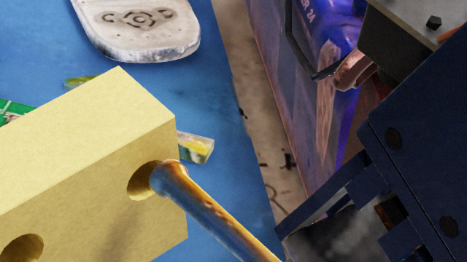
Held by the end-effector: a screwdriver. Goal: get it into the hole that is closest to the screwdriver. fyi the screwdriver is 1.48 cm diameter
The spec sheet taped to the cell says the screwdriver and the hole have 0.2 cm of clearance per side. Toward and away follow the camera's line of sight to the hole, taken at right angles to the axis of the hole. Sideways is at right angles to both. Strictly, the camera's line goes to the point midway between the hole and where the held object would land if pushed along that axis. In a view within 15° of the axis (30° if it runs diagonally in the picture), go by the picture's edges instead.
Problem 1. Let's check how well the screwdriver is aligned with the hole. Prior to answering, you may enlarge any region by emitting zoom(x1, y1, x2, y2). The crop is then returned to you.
zoom(100, 82, 280, 262)
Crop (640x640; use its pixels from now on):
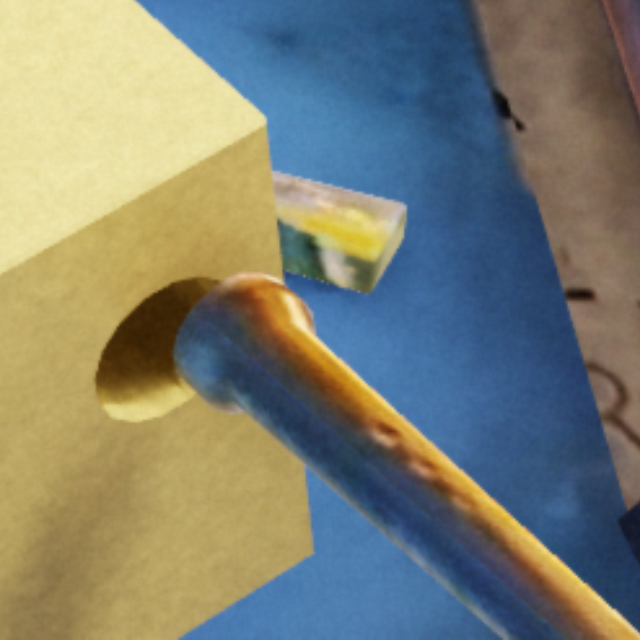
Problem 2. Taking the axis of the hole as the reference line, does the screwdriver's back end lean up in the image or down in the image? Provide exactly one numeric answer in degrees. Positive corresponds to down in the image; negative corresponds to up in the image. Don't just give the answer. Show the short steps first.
Leading end at (223, 323)
50 mm back along its center line: (518, 587)
If it were straight, that would be at (515, 600)
The difference has a component of 11.1 px up in the image
At about 10.05 px/mm, that's 11.1 / 10.05 = 1.1 mm
Its back end leans asin(1.1 / 50) = 1° that way, so its leading end points down in the image
=> -1
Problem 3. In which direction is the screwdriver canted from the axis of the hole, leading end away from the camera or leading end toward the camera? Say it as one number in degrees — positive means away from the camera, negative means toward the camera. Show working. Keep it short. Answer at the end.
Leading end at (223, 323)
50 mm back along its center line: (518, 587)
If it were straight, that would be at (515, 600)
The difference has a component of 6.7 px toward the camera
At about 5.09 px/mm, that's 6.7 / 5.09 = 1.3 mm
Its back end leans asin(1.3 / 50) = 1° that way, so its leading end points away from the camera
=> 1
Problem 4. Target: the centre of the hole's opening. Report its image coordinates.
(167, 349)
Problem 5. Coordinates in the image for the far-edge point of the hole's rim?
(205, 385)
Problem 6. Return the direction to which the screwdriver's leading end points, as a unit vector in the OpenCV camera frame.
[-0.63, -0.50, 0.59]
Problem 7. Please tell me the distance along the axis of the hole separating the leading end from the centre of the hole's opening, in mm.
5.4
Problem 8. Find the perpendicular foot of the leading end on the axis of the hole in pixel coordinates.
(196, 377)
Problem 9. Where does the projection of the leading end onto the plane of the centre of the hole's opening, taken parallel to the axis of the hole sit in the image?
(194, 295)
